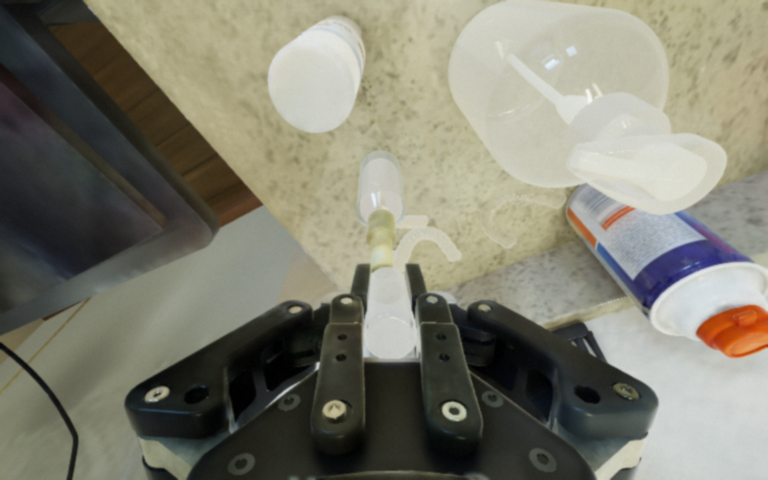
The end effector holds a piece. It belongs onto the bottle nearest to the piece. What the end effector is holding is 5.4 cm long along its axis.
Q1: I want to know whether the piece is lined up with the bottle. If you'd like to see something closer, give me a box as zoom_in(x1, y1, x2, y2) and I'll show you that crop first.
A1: zoom_in(320, 220, 460, 360)
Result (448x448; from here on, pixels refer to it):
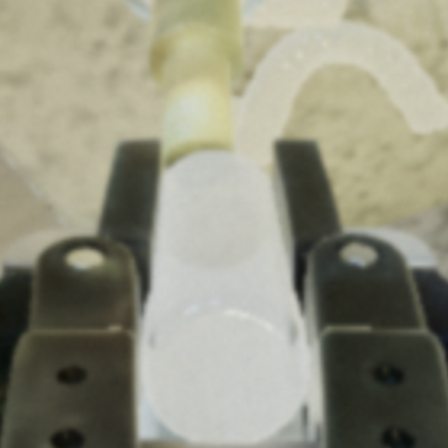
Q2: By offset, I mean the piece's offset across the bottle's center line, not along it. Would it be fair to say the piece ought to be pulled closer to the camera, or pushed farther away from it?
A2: pulled
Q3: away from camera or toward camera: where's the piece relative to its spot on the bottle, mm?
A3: away from camera, 5.4 mm
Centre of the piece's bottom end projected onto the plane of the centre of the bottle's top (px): (213, 189)
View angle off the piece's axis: 20°
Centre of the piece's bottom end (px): (214, 210)
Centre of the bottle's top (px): (199, 165)
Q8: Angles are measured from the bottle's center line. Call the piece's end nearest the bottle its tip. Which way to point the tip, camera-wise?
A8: Toward the camera.
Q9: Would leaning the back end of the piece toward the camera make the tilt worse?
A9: Yes
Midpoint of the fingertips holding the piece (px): (216, 196)
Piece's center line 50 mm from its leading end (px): (223, 354)
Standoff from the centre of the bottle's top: 5.1 mm
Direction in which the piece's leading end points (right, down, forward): [-0.01, -0.21, 0.98]
